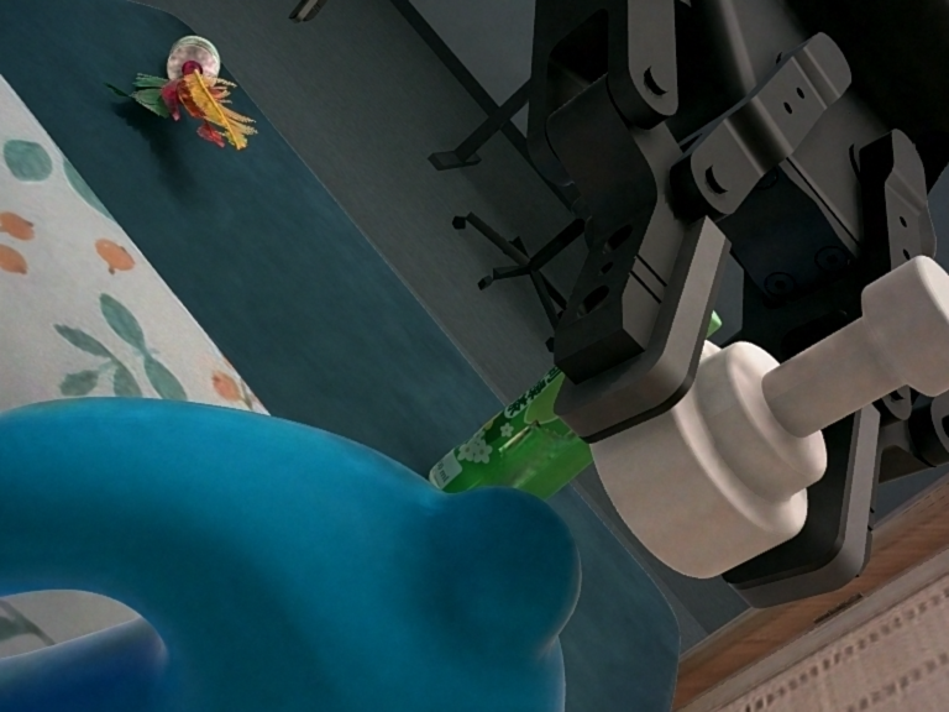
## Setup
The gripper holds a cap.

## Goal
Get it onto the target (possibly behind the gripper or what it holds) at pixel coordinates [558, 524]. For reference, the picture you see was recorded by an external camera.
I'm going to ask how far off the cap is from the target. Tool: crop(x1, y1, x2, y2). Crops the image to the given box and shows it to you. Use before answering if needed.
crop(420, 150, 920, 650)
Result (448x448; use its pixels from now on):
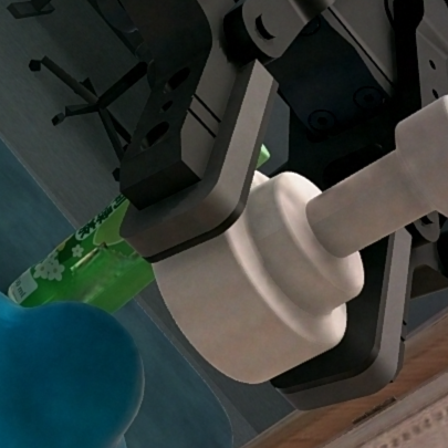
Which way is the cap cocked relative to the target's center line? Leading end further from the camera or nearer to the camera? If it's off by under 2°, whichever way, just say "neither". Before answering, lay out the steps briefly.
If it were straight, the cap would be seen about 74° from end-on
It's seen about 62° from end-on
Its rear end leans 74 - 62 = 12° nearer to the camera, so its leading end points further from the camera
=> further
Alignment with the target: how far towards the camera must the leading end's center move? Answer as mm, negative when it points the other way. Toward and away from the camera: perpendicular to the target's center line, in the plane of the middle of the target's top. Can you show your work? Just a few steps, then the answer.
Leading end at x=213, y=292, target at x=123, y=335
Gap along the axis ≈ 18.6 mm
Pushed straight on, it lands at x=137, y=348
Its miss has a component of 3.3 px further from the camera
Scale that way ≈ 1.91 px/mm
Offset = 3.3 / 1.91 = 1.7 mm
=> 1.7
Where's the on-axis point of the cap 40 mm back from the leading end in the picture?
x=406, y=184
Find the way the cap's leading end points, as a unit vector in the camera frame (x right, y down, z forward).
[-0.68, 0.50, 0.54]
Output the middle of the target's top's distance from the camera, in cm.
18.0 cm
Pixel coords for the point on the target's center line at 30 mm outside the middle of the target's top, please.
x=248, y=241
